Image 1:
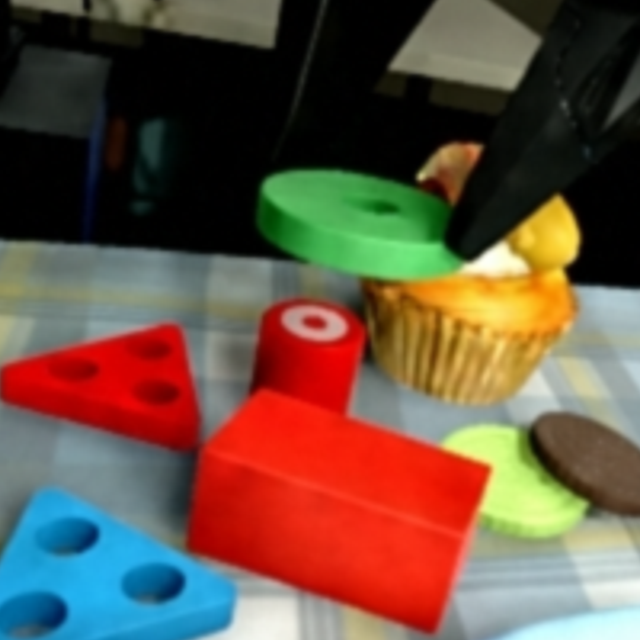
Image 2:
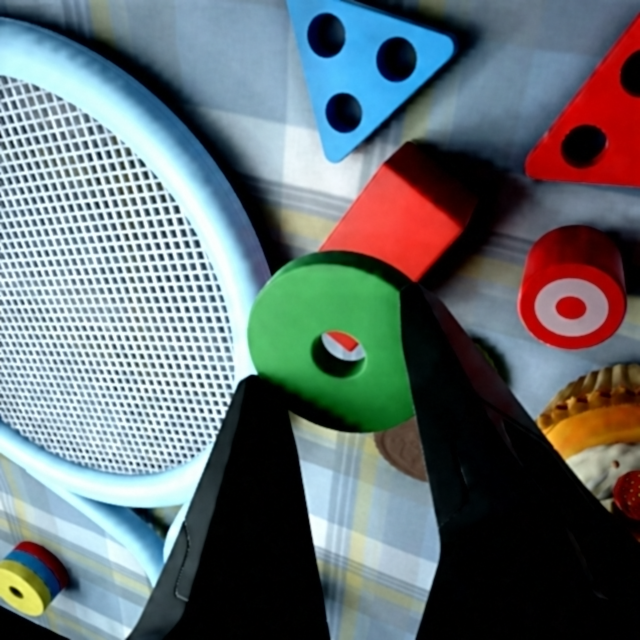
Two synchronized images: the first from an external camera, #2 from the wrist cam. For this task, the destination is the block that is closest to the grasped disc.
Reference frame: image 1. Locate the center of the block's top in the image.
(355, 455)

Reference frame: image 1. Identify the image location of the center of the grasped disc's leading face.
(364, 239)

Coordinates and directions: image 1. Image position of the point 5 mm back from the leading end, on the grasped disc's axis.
(368, 217)

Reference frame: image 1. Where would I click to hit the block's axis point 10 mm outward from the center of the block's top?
(364, 417)

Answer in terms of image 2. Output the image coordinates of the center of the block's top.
(365, 267)

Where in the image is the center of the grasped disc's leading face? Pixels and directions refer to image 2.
(347, 337)

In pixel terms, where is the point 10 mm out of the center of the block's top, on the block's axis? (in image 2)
(354, 281)

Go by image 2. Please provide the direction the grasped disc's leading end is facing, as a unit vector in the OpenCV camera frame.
[0.29, -0.49, 0.82]

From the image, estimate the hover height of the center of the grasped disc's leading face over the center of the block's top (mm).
47.6

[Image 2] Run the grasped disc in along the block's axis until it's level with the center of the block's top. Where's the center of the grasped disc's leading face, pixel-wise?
(399, 258)

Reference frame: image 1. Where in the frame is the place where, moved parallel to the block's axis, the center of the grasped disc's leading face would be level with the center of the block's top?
(324, 428)

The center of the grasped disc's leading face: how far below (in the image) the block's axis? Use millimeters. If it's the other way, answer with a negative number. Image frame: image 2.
-4.8

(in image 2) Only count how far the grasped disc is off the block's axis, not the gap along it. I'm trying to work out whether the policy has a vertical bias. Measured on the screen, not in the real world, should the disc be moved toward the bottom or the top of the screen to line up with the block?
Bottom

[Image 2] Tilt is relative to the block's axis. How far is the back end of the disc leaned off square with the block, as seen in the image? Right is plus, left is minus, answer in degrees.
4°

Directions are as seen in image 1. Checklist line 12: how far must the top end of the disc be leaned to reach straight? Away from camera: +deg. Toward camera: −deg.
-4°

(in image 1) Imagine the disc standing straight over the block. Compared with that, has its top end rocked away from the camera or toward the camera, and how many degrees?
Away from the camera, 4 degrees.
